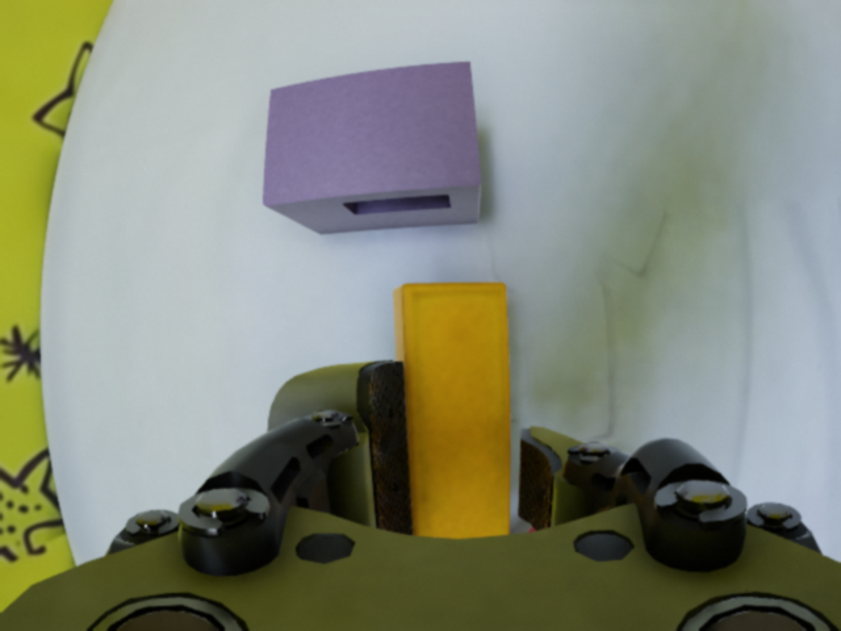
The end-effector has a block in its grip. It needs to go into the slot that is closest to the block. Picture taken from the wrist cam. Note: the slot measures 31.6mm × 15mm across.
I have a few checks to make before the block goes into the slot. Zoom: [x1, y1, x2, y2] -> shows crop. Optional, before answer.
[140, 60, 650, 570]
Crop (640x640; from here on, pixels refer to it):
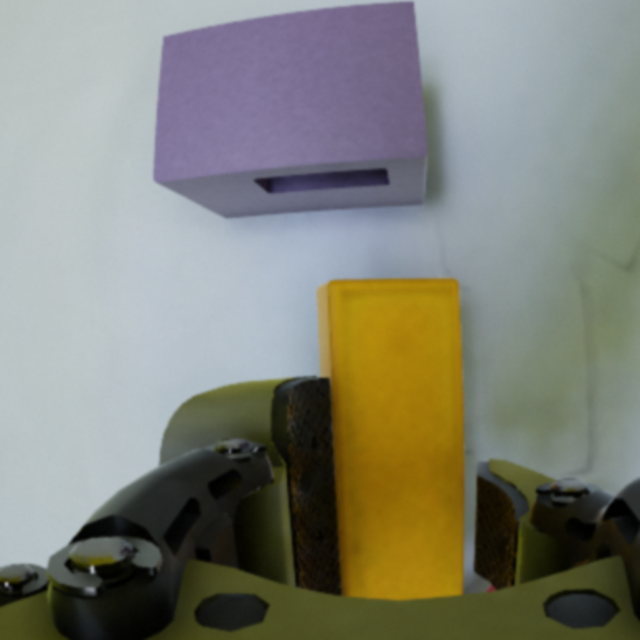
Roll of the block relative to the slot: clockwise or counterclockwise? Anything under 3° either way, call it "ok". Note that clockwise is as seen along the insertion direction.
clockwise
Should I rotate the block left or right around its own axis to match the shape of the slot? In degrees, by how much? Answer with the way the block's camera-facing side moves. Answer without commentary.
23° left
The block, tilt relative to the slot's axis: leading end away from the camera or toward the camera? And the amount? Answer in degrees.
1° away
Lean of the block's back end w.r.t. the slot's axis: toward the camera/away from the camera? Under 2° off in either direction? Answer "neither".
neither
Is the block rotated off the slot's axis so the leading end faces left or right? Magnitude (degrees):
0°
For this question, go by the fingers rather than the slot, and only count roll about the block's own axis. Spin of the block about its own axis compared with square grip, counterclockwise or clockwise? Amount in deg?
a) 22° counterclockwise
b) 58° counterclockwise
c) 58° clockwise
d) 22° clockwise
d
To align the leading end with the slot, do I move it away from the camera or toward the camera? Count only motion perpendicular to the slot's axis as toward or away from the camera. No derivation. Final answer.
away
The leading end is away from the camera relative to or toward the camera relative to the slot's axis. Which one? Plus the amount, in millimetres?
10.6 mm toward
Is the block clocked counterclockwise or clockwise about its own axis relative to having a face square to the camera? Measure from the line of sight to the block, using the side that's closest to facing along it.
clockwise
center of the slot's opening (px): (323, 181)
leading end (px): (387, 280)
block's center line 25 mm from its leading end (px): (392, 395)
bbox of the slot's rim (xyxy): [251, 168, 389, 193]
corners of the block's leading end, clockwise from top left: (315, 284), (328, 279), (460, 277), (435, 282)
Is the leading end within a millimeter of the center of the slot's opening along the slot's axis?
no
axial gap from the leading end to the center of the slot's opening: 25.7 mm
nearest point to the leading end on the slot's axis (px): (326, 286)
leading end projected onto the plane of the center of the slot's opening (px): (381, 166)
